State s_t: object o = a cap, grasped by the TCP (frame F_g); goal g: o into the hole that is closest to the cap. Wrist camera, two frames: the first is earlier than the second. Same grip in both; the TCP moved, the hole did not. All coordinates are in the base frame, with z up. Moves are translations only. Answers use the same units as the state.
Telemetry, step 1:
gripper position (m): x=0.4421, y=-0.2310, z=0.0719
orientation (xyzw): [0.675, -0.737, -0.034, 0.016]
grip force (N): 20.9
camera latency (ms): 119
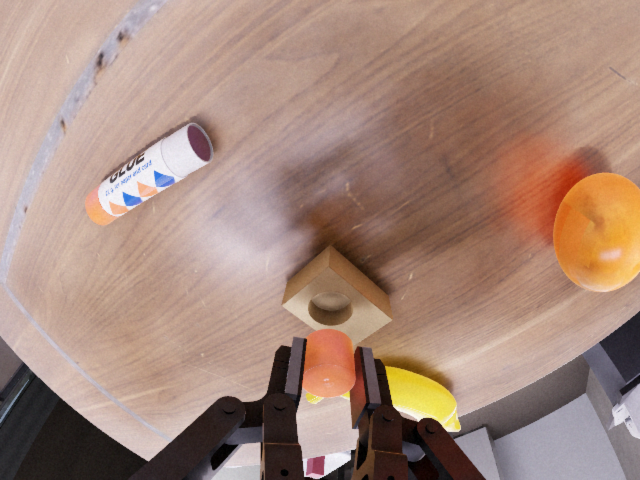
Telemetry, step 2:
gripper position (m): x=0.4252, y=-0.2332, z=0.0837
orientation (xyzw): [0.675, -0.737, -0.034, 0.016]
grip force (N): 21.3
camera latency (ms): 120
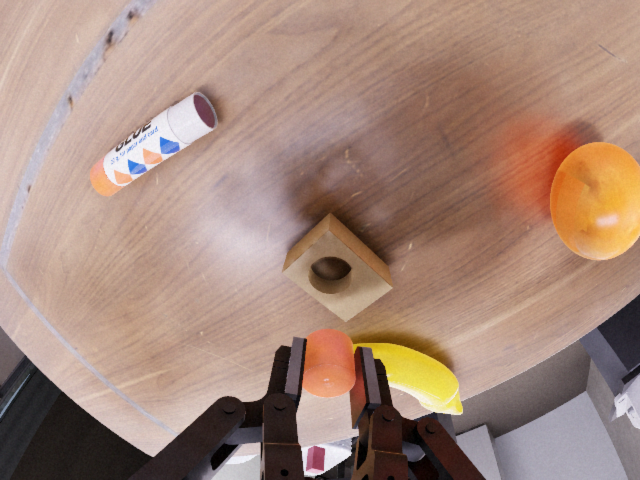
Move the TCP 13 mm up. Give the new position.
x=0.4252, y=-0.2332, z=0.0967
